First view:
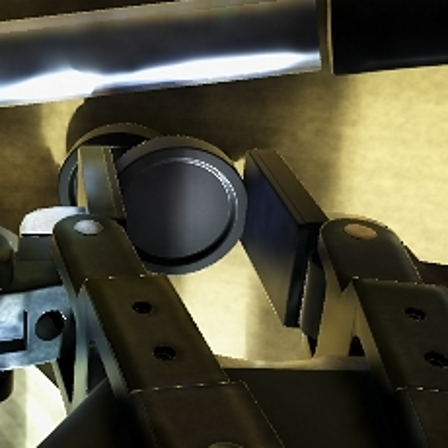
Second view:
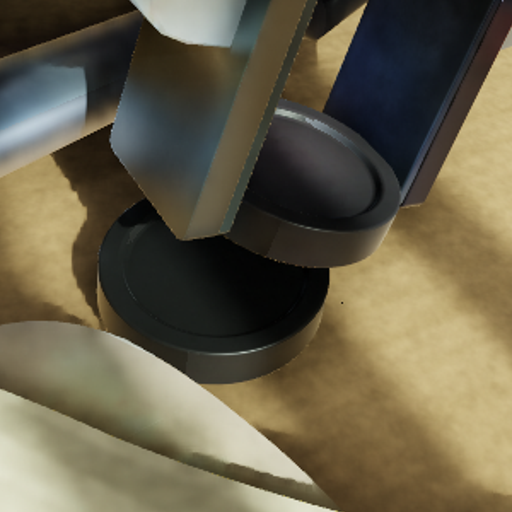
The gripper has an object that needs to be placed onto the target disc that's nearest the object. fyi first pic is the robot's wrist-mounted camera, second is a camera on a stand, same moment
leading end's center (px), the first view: (170, 200)
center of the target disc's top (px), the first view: (122, 195)
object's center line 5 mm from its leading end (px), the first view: (174, 210)
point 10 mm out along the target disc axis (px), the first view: (116, 214)
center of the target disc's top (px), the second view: (216, 260)
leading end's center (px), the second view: (281, 192)
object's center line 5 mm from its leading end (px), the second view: (293, 165)
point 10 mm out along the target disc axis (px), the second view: (223, 207)
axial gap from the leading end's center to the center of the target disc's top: 5.8 mm
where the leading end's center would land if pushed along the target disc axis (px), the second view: (276, 221)
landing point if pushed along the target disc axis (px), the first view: (172, 189)
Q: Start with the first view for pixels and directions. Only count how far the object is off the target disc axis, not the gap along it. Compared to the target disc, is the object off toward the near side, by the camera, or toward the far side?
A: Toward the near side, 4.9 mm.
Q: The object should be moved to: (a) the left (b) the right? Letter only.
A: a
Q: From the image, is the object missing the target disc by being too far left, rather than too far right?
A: No
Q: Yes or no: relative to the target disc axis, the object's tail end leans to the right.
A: yes
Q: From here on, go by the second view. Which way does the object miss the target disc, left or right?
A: right
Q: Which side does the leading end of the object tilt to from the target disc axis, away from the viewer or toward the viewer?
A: toward
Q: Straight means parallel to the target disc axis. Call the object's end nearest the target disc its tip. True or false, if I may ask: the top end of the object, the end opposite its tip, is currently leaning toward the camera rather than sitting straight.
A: False
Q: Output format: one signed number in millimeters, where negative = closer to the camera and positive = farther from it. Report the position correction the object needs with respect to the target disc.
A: -9.4
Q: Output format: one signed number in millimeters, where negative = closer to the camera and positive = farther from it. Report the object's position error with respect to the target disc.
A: 9.4
